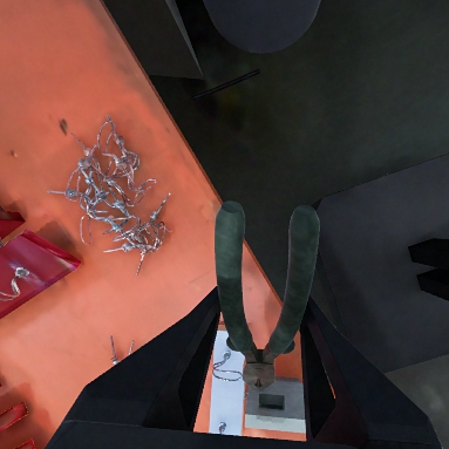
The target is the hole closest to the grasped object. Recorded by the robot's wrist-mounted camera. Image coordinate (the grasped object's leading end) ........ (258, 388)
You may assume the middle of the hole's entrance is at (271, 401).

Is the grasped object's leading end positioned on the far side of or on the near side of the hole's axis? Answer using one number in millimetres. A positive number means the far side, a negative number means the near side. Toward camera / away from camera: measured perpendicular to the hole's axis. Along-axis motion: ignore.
1.5

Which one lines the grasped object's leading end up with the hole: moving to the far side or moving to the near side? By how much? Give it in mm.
near side, 1.5 mm

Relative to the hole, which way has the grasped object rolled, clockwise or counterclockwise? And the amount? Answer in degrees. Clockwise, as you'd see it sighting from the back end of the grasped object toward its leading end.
counterclockwise, 2°

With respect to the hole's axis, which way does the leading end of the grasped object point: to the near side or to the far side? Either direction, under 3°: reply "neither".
far side

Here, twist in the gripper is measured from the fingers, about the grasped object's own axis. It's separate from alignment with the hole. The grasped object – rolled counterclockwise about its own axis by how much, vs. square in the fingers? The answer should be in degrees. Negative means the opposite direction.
1
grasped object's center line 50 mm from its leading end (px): (259, 359)
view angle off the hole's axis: 29°
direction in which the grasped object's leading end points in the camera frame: [-0.05, 0.78, 0.62]
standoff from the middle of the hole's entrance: 13.9 mm
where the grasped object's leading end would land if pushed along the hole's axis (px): (257, 397)
